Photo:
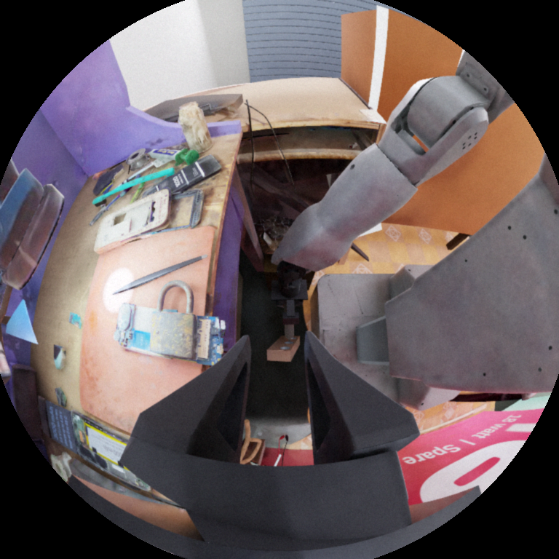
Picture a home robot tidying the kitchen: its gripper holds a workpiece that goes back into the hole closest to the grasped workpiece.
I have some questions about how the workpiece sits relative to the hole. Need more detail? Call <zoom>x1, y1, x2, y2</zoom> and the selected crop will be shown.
<zoom>240, 300, 340, 400</zoom>
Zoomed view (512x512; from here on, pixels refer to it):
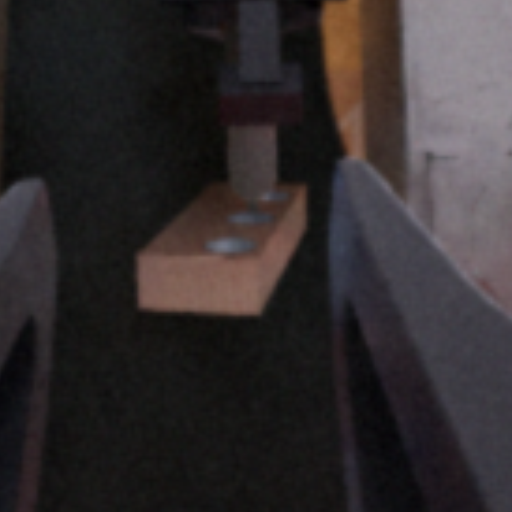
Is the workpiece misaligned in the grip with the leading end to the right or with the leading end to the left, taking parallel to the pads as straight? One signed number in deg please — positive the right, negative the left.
1
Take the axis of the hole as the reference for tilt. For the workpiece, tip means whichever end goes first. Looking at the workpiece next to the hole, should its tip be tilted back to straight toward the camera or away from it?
Its tip should be tilted back toward the camera.
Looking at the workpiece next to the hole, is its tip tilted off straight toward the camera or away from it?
Its tip is tilted off away from the camera.
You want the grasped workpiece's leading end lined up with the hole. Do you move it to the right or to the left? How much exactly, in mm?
Can't tell exactly from this view: somewhere between 4.0 mm left and 7.0 mm right. A closer look or another angle would help.
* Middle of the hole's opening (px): (251, 218)
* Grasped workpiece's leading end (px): (253, 211)
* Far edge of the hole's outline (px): (251, 212)
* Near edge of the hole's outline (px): (251, 223)
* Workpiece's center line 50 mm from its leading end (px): (252, 151)
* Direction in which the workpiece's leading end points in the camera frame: [0.04, 0.96, 0.27]
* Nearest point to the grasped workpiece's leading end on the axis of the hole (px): (251, 211)
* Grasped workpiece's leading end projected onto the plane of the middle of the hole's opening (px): (253, 218)
